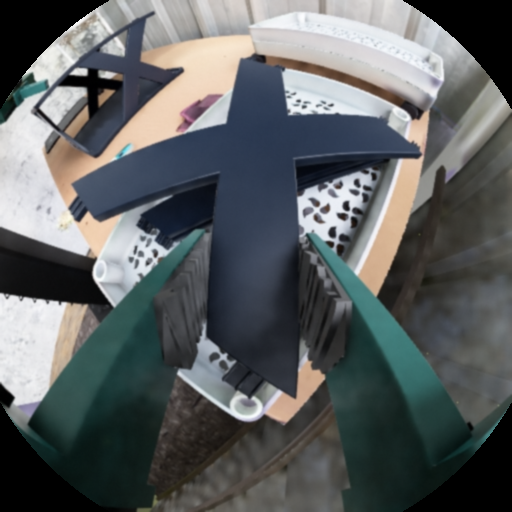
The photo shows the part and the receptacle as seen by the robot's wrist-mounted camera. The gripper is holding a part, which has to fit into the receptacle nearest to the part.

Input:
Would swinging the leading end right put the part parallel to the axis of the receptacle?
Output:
Yes

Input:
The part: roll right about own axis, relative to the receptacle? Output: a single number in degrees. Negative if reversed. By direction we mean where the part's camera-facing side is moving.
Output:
-5

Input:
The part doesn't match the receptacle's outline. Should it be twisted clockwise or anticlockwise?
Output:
anticlockwise

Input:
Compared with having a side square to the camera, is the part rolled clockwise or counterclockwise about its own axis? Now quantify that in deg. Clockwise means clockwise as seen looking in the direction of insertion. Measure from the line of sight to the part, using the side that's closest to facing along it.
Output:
Clockwise, 36°

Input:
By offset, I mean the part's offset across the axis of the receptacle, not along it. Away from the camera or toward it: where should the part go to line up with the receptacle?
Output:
Away from it
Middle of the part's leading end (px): (257, 148)
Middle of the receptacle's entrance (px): (260, 166)
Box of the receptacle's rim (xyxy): [92, 66, 409, 421]
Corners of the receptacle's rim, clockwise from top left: (263, 66), (409, 114), (250, 421), (92, 273)
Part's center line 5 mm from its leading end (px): (257, 141)
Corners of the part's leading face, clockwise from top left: (67, 201), (247, 61), (418, 153), (277, 409)
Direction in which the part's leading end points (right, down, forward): [-0.03, 0.23, 0.97]
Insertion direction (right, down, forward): [0.16, 0.22, 0.96]
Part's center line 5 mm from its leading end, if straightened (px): (255, 141)
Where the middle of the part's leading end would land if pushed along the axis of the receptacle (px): (266, 186)
